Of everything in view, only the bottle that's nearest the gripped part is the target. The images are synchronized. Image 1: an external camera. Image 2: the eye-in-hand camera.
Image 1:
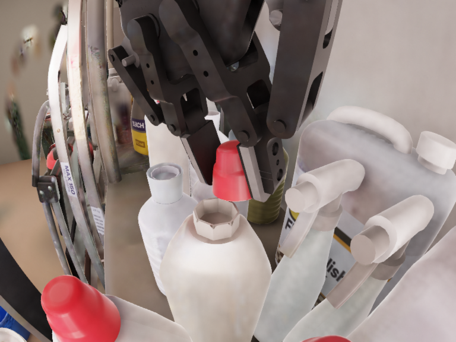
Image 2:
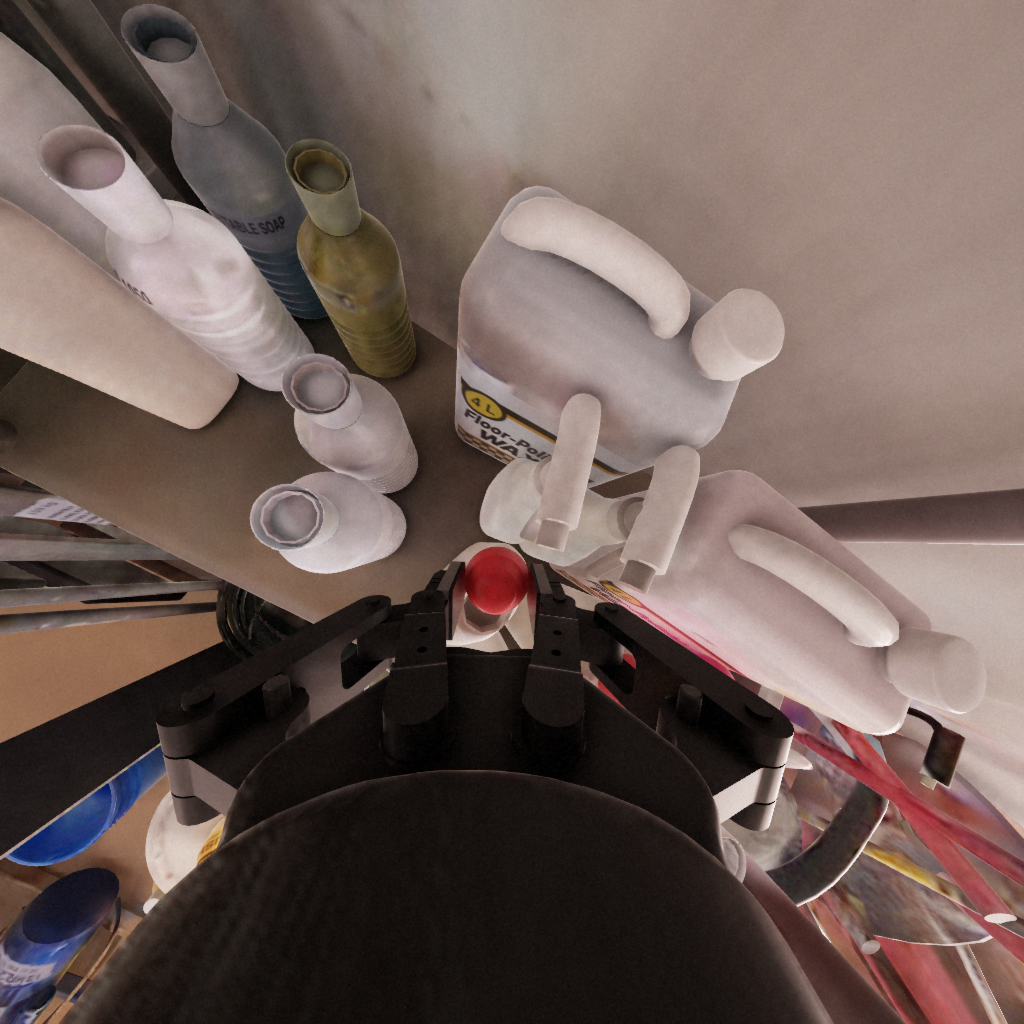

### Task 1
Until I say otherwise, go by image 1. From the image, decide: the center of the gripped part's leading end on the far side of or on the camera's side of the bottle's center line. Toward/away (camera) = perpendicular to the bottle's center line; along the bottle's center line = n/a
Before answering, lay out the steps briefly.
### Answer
Image 1: leading end at (240, 186), bottle at (216, 210)
Image 2: leading end at (496, 579), bottle at (486, 609)
Let g be the gap along the axis, d the offset away from image 1's camera, and s the offset to the right in image 1
s ≈ 14.0 mm
In image 1 it looks 14.6 mm out along the axis: 0.78 g + 0.63 d - 0.04 s = 14.6
In image 2 it looks -10.9 mm out along the axis: 0.25 g - 0.96 d - 0.15 s = -10.9
Solving: g = 9.9 mm, d = 11.8 mm
Final answer: Far side
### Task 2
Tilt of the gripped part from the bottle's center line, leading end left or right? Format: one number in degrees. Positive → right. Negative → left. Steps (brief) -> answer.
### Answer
Leading end at (240, 186)
20 mm back along its center line: (235, 157)
If it were straight, that would be at (242, 157)
The difference has a component of 6.1 px left
At about 1.71 px/mm, that's 6.1 / 1.71 = 3.6 mm
Its tail end leans asin(3.6 / 20) = 10° that way, so its leading end points right
Final answer: 10
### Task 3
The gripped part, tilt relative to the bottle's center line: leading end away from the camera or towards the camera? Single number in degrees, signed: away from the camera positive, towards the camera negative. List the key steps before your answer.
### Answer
Leading end at (240, 186)
20 mm back along its center line: (235, 157)
If it were straight, that would be at (242, 157)
The difference has a component of 0.8 px away from the camera
At about 0.75 px/mm, that's 0.8 / 0.75 = 1.1 mm
Its tail end leans asin(1.1 / 20) = 3° that way, so its leading end points towards the camera
Final answer: -3
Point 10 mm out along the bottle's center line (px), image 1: (216, 196)
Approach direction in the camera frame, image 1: [-0.03, 0.87, 0.49]
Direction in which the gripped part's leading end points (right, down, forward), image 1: [0.14, 0.89, 0.43]
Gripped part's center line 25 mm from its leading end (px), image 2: (495, 589)
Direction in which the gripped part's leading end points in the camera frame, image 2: [-0.02, 0.02, 1.00]
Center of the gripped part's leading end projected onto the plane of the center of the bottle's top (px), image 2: (494, 576)
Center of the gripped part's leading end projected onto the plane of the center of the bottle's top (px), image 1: (239, 199)
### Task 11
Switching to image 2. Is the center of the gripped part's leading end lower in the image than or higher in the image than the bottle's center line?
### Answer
Higher
